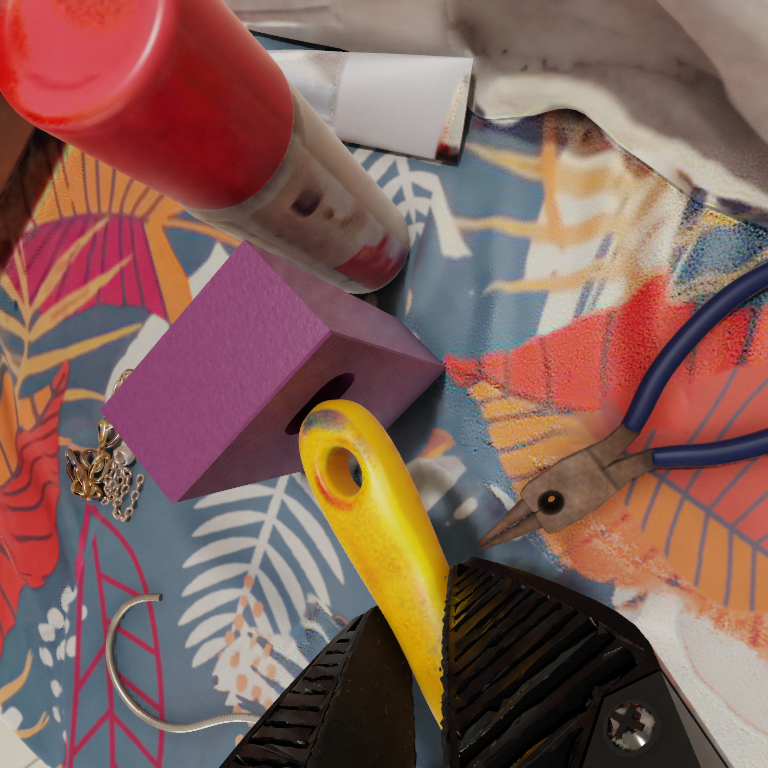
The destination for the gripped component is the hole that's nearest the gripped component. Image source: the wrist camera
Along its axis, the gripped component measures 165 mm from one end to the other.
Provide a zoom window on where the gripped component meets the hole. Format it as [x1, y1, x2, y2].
[200, 250, 670, 720]
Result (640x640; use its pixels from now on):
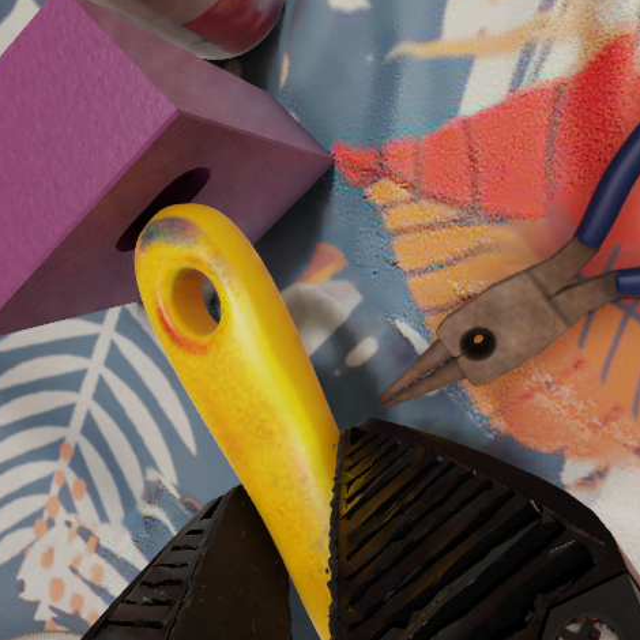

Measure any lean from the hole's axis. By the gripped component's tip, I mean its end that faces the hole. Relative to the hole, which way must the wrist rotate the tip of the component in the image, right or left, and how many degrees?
Left, 15 degrees

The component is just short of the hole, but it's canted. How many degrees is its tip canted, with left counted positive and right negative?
-15°

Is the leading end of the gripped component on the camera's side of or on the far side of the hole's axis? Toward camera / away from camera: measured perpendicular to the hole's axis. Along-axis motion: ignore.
Camera's side

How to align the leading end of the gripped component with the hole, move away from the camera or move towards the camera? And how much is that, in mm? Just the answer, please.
Away, 10.2 mm
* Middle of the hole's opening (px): (164, 210)
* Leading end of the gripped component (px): (165, 208)
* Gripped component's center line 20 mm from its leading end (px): (222, 322)
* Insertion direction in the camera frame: [-0.67, -0.71, 0.23]
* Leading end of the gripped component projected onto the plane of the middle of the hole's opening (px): (153, 195)
